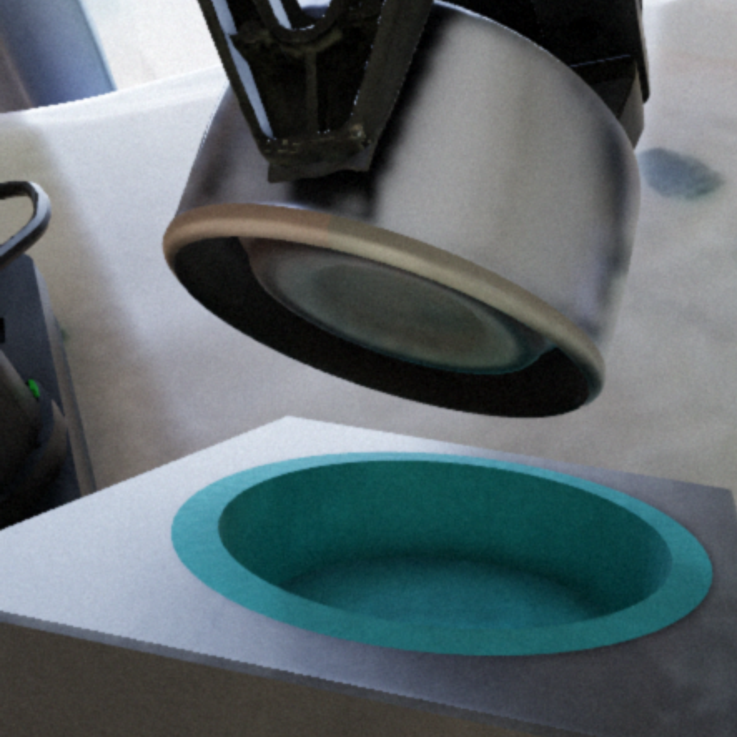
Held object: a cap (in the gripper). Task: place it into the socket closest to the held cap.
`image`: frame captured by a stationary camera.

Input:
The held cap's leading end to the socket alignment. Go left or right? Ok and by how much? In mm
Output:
right, 13 mm
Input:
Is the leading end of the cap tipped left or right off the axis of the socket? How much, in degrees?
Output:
left, 11°
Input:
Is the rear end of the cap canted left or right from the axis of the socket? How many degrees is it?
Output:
right, 11°
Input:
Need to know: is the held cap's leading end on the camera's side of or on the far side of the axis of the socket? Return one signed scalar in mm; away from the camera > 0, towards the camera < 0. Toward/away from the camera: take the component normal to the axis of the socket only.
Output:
6
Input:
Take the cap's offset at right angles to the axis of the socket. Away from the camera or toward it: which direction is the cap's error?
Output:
Away from the camera.
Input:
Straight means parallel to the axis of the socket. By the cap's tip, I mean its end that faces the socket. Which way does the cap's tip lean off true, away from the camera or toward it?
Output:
Toward
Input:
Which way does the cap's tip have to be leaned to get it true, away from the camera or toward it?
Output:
Away
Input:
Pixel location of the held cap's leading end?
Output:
[389, 346]
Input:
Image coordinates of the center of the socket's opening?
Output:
[453, 523]
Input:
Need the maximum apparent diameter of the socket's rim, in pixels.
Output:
455 px
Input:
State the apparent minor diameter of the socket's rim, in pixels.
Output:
164 px
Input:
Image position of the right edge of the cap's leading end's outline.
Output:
[594, 406]
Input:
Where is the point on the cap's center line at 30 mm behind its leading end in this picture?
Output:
[438, 179]
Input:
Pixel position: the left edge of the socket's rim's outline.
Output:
[225, 506]
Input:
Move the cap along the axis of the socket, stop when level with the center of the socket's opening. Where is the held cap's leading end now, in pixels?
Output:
[379, 505]
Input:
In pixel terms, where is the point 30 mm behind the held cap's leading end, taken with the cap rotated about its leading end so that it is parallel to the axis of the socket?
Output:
[402, 145]
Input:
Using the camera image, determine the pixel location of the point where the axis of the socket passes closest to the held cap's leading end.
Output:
[469, 360]
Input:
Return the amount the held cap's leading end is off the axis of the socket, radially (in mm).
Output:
14 mm
